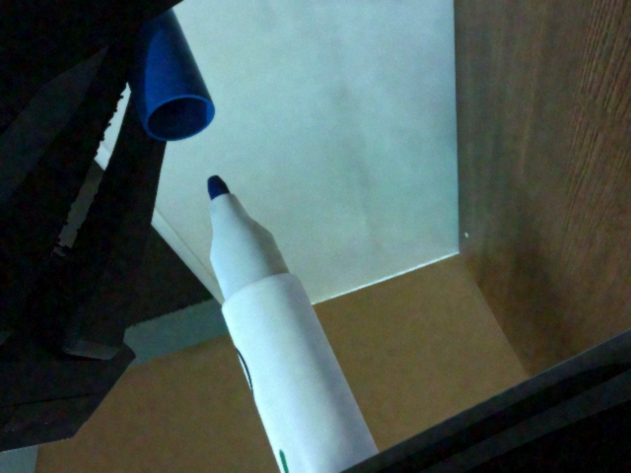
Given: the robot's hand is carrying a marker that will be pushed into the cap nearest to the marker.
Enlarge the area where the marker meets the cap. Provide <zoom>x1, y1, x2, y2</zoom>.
<zoom>100, 70, 370, 340</zoom>
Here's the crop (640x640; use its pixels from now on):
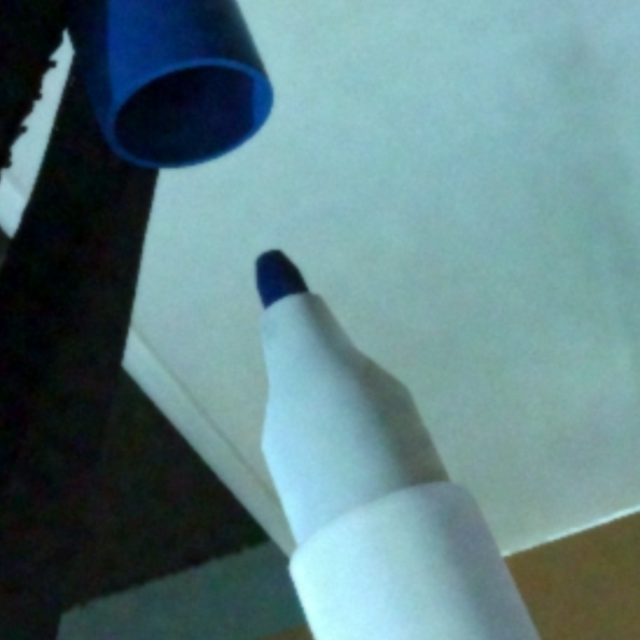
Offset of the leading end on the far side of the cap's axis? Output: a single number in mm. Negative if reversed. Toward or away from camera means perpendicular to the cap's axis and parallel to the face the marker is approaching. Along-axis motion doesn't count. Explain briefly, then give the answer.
Leading end at (267, 252), cap at (191, 116)
Gap along the axis ≈ 14.3 mm
Pushed straight in, it lands at (215, 120)
Its miss has a component of 11.5 px away from the camera
Scale that way ≈ 6.66 px/mm
Offset = 11.5 / 6.66 = 1.7 mm
=> 1.7
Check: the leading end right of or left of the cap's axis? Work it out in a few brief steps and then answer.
Leading end at (267, 252), cap at (191, 116)
Gap along the axis ≈ 14.3 mm
Pushed straight in, it lands at (215, 120)
Its miss has a component of 21.8 px right
Scale that way ≈ 11.32 px/mm
Offset = 21.8 / 11.32 = 1.9 mm
=> right
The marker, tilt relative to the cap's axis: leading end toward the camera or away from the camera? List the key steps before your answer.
Leading end at (267, 252)
30 mm back along its center line: (393, 559)
If it were straight, that would be at (389, 569)
The difference has a component of 6.6 px toward the camera
At about 2.8 px/mm, that's 6.6 / 2.8 = 2.4 mm
Its tail end leans asin(2.4 / 30) = 5° that way, so its leading end points away from the camera
=> away
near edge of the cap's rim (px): (172, 71)
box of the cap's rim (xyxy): [113, 65, 264, 163]
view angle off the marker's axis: 57°
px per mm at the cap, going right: 11.4
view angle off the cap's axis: 55°
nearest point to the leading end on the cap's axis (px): (242, 251)
